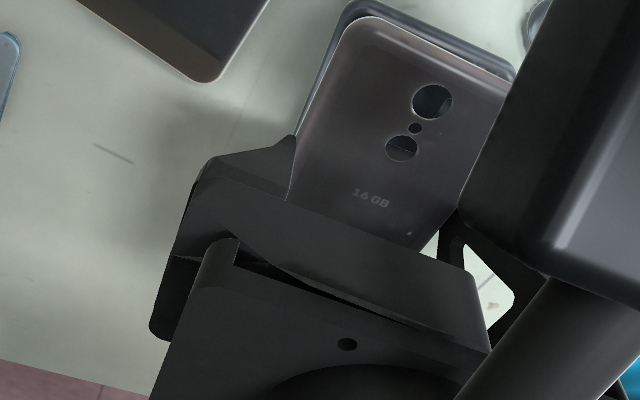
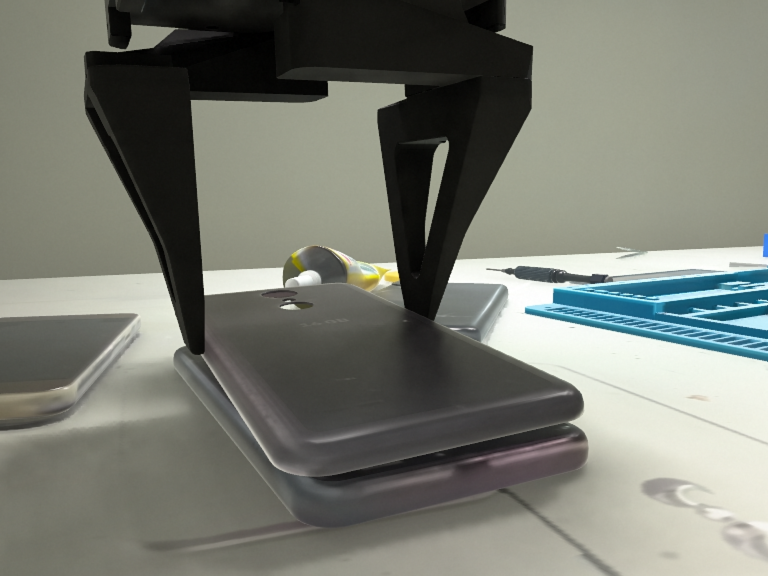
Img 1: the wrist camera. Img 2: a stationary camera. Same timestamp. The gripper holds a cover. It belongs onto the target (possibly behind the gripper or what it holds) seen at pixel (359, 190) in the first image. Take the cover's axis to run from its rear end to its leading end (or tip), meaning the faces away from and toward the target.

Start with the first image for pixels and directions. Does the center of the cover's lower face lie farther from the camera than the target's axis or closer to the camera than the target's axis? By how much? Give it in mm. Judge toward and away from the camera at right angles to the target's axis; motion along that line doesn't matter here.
Farther, 0.4 mm

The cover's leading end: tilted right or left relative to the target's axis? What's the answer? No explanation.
Right

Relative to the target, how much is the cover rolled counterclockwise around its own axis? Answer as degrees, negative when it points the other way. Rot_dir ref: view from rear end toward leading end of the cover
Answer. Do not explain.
-2

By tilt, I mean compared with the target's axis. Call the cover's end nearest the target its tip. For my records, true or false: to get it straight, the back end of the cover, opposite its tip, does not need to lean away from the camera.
True

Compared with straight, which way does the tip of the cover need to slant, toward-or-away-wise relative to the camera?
Away from the camera

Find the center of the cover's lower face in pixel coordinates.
(357, 204)

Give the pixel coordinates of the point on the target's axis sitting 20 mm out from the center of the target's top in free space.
(360, 219)

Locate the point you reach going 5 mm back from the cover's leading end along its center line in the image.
(357, 212)

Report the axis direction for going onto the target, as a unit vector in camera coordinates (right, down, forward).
[0.04, -0.60, 0.80]

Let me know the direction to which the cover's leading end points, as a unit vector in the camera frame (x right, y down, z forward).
[0.10, -0.64, 0.76]

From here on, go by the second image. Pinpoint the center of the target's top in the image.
(332, 377)

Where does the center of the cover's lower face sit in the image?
(331, 348)

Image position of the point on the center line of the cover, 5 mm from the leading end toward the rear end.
(331, 331)

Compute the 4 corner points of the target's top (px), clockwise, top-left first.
(171, 345), (343, 328), (602, 431), (306, 496)

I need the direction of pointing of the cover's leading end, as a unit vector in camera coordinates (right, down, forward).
[0.01, 0.98, 0.20]

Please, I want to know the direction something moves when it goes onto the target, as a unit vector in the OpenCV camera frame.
[0.01, 0.99, 0.12]

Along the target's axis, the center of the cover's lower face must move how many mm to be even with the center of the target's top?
9.2 mm

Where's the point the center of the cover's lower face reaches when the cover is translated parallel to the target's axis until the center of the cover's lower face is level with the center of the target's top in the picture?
(332, 378)

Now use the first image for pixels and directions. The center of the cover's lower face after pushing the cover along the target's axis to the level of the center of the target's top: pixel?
(357, 191)
